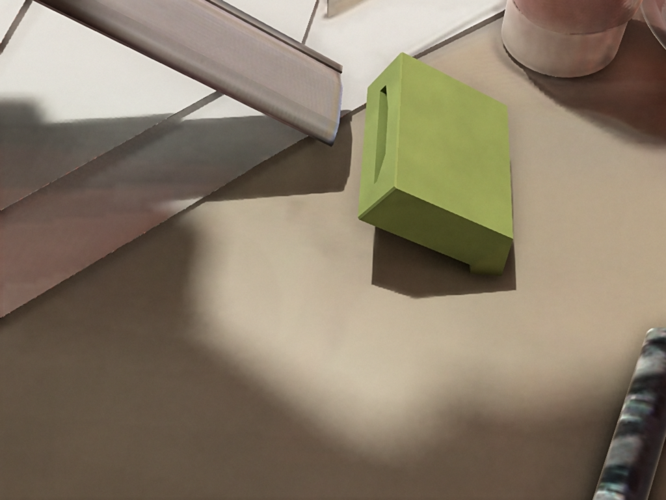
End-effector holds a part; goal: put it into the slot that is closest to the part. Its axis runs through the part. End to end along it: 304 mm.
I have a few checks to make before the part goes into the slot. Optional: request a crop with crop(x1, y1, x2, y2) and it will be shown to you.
crop(150, 0, 560, 410)
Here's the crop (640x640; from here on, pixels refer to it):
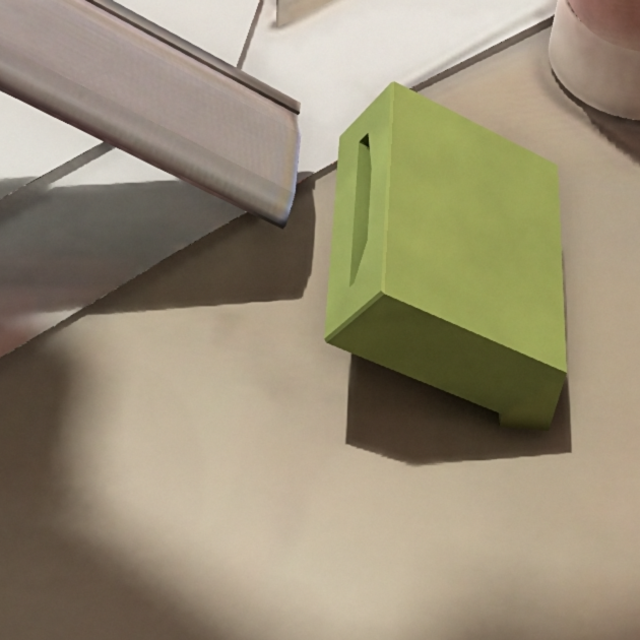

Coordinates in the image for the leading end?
[294, 162]

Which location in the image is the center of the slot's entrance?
[362, 204]

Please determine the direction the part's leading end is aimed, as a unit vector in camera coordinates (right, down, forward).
[0.83, 0.35, 0.44]

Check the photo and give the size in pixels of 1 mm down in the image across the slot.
5.9

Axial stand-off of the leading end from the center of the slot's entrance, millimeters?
3.6 mm

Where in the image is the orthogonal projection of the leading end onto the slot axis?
[344, 196]

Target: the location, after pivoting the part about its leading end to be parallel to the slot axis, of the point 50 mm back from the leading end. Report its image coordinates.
[52, 50]

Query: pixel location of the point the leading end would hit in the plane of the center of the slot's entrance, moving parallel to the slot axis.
[310, 169]

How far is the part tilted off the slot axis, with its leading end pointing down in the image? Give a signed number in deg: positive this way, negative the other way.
2

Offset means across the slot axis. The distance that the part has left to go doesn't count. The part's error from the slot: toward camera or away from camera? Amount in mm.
Away from camera, 30.0 mm.

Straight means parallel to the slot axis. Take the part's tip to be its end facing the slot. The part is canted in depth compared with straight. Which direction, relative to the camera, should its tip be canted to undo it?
Toward the camera

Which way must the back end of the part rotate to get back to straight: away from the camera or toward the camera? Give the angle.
Away from the camera, 2°

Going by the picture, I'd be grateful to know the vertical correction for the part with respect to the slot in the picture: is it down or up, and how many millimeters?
Down, 1.7 mm

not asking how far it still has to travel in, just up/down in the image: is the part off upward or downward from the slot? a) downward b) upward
b
